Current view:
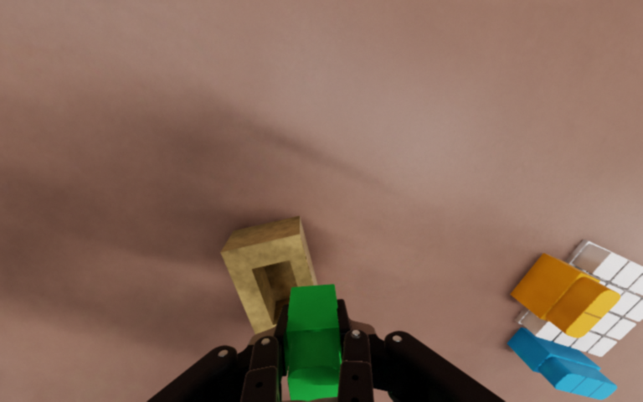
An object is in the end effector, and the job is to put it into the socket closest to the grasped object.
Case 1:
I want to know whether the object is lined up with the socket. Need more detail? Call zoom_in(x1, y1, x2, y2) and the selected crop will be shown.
zoom_in(190, 142, 450, 402)
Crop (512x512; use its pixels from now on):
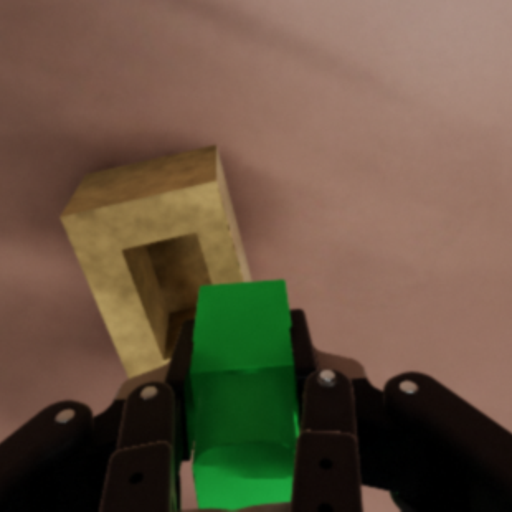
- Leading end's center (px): x=248, y=349
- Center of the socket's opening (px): x=179, y=299
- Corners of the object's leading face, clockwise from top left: x=199, y=285, x=285, y=278, x=291, y=405, x=215, y=411
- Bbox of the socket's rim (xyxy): [121, 232, 230, 360]
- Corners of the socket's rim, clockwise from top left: x=121, y=249, x=196, y=232, x=230, y=344, x=163, y=360
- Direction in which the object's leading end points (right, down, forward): [-0.04, -0.31, 0.95]
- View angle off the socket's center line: 42°
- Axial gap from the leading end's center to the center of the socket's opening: 29.5 mm
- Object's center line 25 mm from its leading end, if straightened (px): x=253, y=411
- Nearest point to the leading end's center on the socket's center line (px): x=173, y=355
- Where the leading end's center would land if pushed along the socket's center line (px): x=243, y=294

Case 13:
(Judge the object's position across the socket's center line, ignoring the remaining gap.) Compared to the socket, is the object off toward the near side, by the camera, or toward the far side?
Toward the near side, 1.4 mm.

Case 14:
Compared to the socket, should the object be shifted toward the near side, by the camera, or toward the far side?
Toward the far side, 1.4 mm.

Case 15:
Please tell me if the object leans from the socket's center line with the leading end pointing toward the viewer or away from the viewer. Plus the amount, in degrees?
1° away

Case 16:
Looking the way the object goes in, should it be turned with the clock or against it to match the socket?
Against it

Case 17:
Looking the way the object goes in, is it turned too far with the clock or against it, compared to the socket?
With it

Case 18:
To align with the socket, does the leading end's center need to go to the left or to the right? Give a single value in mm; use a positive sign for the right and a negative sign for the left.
-28.6

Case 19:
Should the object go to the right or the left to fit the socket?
It should go to the left.

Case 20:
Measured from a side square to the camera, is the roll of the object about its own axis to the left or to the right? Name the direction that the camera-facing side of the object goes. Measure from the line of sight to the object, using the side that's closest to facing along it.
Left

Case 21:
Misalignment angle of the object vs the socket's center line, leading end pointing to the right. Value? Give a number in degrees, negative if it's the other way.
3

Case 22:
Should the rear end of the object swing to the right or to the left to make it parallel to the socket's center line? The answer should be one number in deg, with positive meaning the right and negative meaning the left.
3
